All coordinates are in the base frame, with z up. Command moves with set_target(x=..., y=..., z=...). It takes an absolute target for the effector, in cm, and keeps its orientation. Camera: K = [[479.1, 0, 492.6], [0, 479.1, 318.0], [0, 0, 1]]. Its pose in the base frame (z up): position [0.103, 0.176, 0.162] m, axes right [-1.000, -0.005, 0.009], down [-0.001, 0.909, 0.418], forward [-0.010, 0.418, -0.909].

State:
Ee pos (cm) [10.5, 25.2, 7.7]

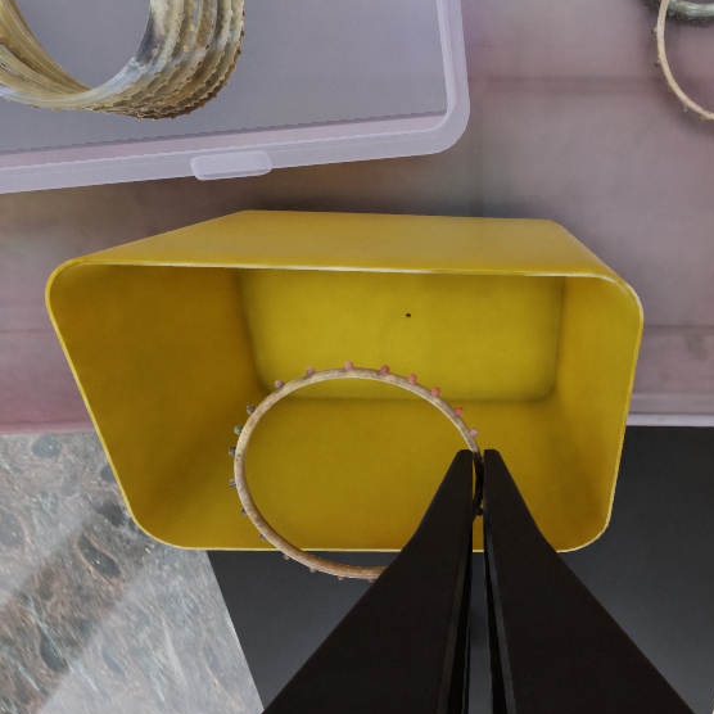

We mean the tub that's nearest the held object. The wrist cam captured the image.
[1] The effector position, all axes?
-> [10.5, 25.2, 7.7]
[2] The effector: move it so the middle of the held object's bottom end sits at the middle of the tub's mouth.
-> set_target(x=10.7, y=24.6, z=6.7)
